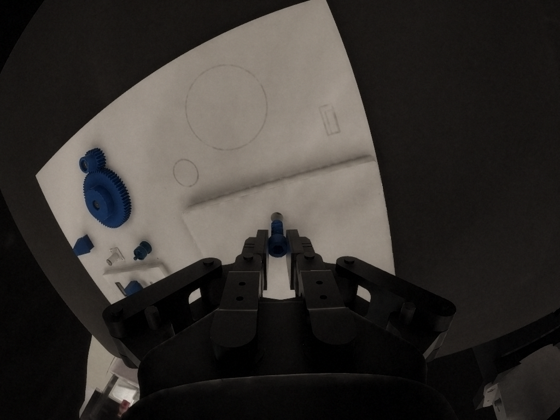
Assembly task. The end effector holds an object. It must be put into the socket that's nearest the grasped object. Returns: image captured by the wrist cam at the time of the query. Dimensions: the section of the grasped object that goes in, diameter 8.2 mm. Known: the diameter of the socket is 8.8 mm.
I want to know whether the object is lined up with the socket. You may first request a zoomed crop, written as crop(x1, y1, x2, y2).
crop(230, 190, 330, 290)
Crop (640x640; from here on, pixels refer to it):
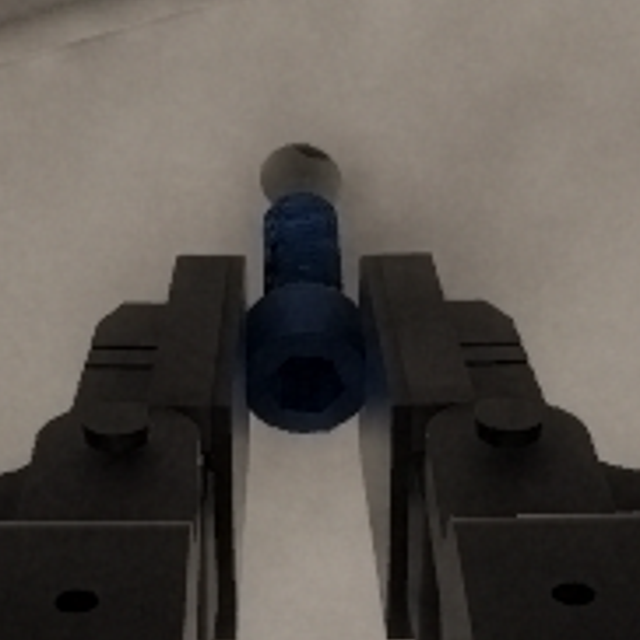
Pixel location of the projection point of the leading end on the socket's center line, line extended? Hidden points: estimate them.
(296, 193)
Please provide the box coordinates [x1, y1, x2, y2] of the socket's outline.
[260, 145, 341, 216]
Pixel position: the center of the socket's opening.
(300, 181)
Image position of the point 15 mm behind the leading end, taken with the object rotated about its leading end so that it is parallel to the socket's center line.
(275, 293)
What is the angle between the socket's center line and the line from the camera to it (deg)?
30
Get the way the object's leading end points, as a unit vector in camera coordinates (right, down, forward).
[-0.02, -0.50, 0.87]
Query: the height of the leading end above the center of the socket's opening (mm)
2.8
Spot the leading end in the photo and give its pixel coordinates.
(300, 221)
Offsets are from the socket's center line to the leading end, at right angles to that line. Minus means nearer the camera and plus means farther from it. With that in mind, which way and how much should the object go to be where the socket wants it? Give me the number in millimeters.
-3.2 mm
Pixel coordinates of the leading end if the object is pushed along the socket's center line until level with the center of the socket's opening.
(304, 208)
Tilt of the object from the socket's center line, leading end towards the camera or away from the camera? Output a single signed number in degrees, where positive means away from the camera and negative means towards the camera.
0
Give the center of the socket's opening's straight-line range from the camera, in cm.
18.0 cm
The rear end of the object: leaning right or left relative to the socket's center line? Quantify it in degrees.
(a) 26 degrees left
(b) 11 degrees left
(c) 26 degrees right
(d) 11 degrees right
d
